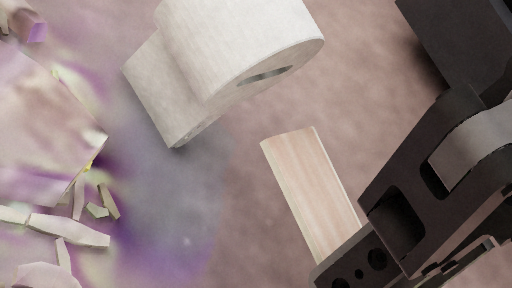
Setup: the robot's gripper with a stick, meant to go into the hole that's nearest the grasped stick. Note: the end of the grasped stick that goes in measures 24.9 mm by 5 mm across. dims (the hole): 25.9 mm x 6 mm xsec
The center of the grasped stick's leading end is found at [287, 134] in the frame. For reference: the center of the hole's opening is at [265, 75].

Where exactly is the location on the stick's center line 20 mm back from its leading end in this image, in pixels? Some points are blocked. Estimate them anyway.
[315, 193]

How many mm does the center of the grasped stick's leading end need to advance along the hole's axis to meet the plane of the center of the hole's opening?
18.8 mm

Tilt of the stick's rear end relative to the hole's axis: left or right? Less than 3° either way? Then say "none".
Left

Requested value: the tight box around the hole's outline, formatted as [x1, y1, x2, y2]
[235, 65, 293, 86]

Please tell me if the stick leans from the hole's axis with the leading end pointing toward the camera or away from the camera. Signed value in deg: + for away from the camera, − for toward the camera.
0

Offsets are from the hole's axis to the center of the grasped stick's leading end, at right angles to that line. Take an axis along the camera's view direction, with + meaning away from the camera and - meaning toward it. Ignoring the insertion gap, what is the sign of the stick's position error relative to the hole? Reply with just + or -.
+

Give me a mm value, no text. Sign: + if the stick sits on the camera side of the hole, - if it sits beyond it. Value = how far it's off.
-3.0

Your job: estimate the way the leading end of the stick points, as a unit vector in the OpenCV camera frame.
[-0.42, -0.89, 0.16]

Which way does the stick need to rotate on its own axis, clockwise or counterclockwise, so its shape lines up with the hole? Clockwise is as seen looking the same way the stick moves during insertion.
Counterclockwise

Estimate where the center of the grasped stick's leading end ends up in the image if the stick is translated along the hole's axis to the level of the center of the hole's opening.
[256, 82]
